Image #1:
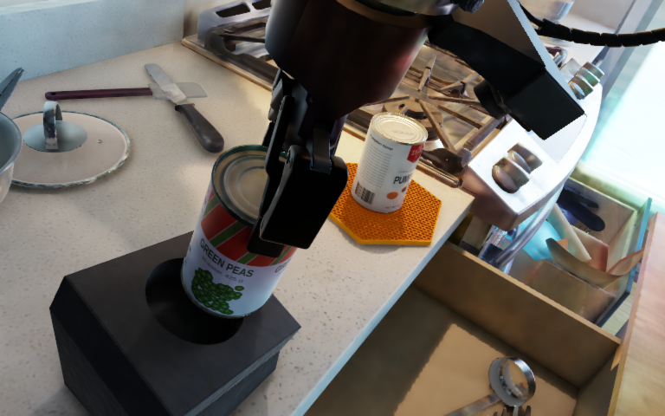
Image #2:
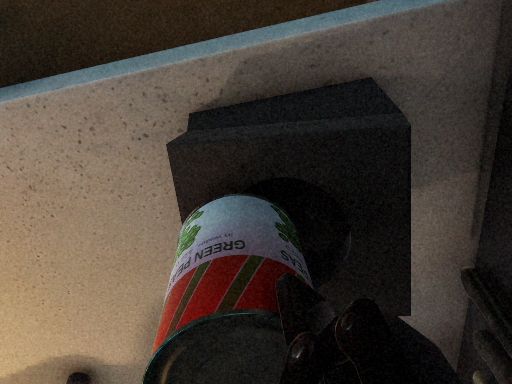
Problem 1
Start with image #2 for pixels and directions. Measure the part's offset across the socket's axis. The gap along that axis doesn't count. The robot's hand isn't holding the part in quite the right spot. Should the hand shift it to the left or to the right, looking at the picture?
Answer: It should shift it to the right.
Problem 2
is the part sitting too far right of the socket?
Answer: no
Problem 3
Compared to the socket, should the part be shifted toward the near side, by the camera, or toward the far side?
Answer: Toward the near side, 12.3 mm.
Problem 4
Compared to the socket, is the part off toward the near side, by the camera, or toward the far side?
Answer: Toward the far side, 12.3 mm.
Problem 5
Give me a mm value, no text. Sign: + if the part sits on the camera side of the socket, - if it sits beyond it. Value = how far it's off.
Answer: -12.3
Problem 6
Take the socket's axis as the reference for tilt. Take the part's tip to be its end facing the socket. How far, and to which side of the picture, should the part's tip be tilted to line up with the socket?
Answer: 14° to the right
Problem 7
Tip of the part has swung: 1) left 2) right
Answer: 1
